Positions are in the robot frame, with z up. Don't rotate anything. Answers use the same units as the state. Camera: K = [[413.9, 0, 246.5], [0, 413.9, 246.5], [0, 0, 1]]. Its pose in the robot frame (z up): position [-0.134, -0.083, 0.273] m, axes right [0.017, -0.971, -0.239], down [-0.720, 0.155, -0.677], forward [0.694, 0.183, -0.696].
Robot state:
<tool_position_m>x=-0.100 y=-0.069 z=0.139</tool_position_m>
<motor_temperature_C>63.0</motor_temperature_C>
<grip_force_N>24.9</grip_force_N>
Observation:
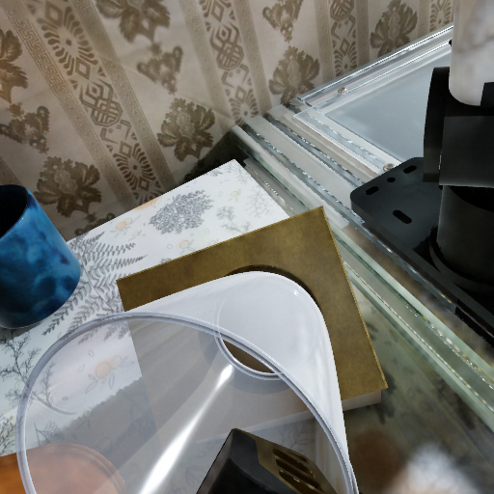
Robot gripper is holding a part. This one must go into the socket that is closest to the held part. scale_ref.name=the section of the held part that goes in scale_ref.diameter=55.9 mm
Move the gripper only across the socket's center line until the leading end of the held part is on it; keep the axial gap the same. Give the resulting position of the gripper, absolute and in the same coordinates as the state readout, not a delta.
x=-0.101 y=-0.064 z=0.138
